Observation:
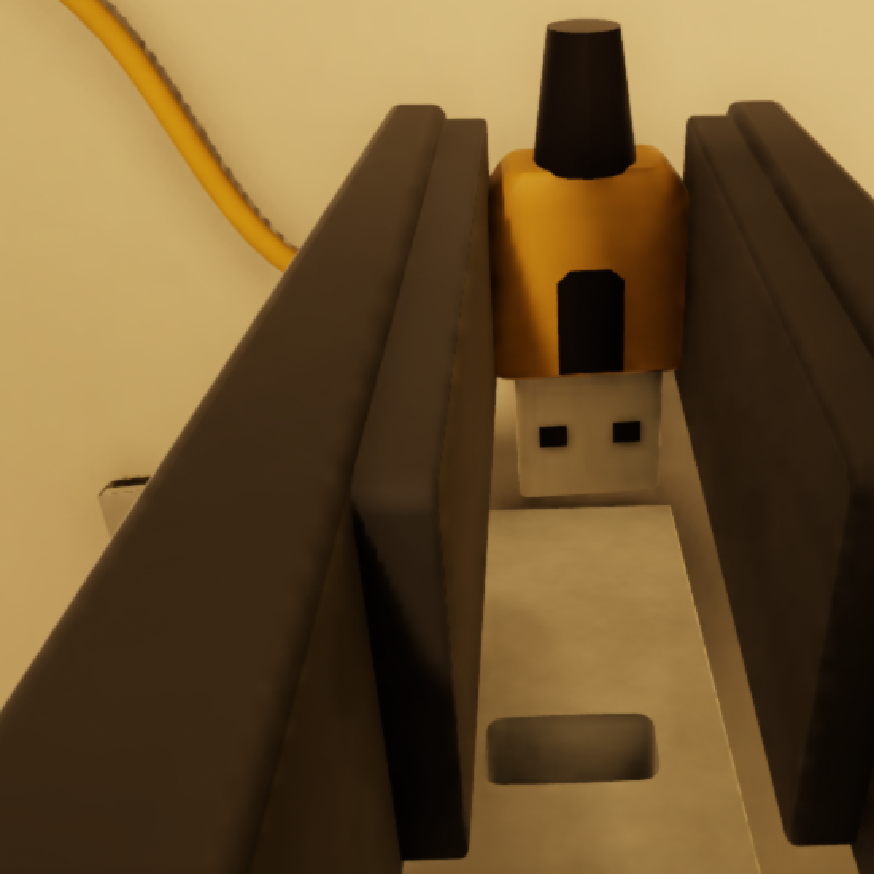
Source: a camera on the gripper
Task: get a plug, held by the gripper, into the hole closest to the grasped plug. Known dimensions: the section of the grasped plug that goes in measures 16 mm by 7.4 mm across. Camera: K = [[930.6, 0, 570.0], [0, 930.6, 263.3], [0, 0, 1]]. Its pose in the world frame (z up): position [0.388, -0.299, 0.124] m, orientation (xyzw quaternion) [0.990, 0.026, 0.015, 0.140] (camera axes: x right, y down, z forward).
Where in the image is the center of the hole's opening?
(571, 747)
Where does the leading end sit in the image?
(587, 477)
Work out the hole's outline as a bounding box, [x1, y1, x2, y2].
[481, 711, 662, 786]
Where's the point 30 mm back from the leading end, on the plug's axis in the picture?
(584, 149)
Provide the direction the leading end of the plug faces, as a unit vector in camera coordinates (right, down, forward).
[0.02, 0.91, 0.42]
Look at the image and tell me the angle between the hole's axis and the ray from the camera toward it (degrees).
46°
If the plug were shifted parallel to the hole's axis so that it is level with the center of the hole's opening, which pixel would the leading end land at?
(591, 782)
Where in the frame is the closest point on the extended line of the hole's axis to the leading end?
(565, 454)
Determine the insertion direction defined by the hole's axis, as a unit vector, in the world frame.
[0.07, -1.00, 0.00]
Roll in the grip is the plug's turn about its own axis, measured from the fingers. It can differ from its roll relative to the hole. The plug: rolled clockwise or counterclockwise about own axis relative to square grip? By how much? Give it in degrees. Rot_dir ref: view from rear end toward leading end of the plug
Counterclockwise, 3°
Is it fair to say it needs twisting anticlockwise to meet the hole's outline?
No
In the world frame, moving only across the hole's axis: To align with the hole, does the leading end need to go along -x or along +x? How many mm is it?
-x, 1.9 mm
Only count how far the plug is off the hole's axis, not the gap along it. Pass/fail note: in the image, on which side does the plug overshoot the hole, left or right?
Right
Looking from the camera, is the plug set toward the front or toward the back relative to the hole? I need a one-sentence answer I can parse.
It is set toward the front.
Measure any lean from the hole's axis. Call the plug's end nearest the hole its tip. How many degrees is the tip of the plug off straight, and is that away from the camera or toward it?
9°, away from the camera
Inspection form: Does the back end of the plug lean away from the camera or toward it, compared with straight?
The back end leans 9° toward the camera.
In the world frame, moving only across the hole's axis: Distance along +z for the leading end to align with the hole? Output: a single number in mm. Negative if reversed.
-4.5
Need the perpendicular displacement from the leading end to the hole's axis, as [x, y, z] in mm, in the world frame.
[-1.9, -0.1, -4.5]
